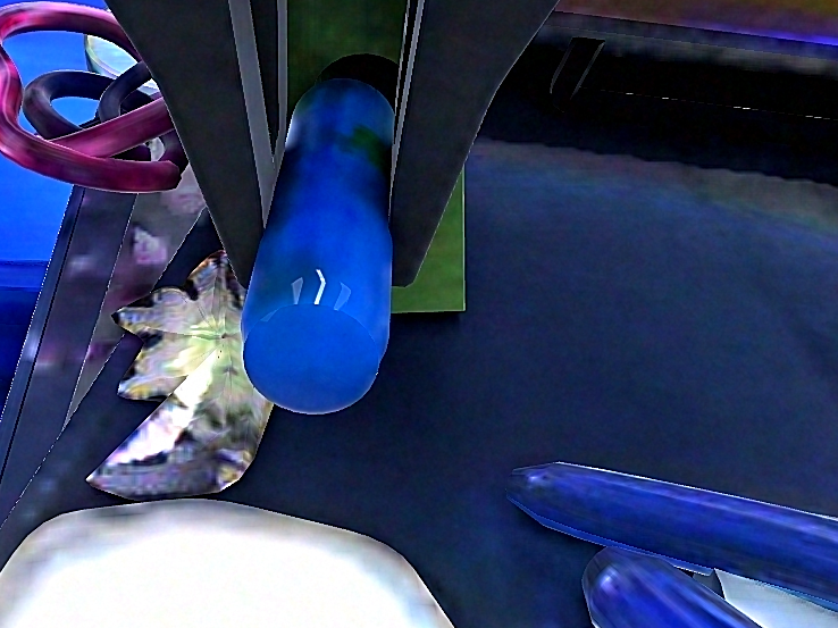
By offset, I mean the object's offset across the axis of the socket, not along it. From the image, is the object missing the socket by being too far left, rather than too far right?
Yes
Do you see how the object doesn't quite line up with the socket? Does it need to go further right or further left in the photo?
It needs to go further right.
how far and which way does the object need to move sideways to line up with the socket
2.5 mm right
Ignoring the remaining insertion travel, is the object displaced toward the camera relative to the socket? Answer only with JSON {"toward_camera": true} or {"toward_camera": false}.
{"toward_camera": false}
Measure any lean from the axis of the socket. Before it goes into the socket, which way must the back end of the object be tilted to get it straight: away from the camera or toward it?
The back end must be tilted 3.8° away from the camera.
